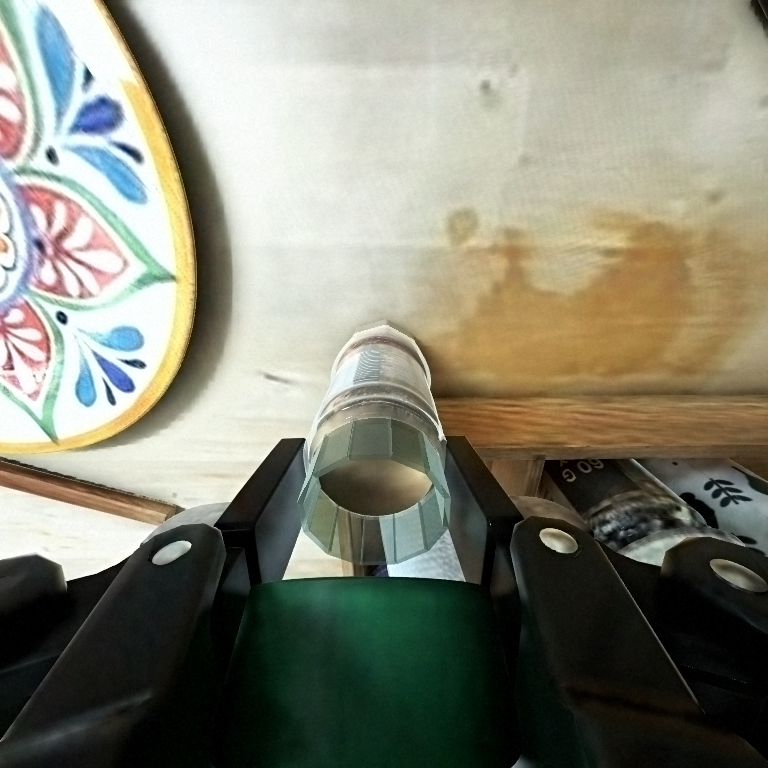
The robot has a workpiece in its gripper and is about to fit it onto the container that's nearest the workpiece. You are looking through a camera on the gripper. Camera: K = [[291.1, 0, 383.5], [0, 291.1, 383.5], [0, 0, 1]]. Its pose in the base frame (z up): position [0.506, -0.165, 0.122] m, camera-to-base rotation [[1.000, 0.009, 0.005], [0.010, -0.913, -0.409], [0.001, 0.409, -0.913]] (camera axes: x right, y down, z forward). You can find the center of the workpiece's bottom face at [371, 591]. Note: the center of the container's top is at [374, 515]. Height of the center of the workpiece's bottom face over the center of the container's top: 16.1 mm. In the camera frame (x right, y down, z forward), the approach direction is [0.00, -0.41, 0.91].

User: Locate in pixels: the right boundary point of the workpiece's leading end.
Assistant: [484, 592]
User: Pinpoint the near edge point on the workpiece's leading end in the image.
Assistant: [372, 575]
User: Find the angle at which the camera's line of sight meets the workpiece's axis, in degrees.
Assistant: 85.4°
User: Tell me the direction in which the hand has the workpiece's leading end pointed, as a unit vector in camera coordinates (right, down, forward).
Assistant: [0.00, -0.76, 0.65]
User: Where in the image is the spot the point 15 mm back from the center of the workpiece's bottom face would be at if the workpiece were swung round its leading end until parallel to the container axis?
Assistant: [366, 717]
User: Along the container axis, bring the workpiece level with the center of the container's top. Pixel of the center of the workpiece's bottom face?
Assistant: [374, 515]
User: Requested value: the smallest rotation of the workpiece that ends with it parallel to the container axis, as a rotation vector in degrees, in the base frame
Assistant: [-26, 0, 0]
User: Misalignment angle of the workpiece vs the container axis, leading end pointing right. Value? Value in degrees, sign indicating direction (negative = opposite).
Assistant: -0.9
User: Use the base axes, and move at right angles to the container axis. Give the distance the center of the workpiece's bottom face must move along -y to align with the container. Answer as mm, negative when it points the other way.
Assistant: 0
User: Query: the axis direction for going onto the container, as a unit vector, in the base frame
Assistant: [0.00, 0.00, -1.00]
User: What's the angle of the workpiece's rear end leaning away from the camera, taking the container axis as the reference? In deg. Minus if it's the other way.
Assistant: 25.7
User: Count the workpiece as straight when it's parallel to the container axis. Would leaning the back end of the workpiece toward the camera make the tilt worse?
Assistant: No
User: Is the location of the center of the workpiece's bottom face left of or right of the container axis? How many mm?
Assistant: 0 mm
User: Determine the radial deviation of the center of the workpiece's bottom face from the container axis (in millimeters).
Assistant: 0 mm
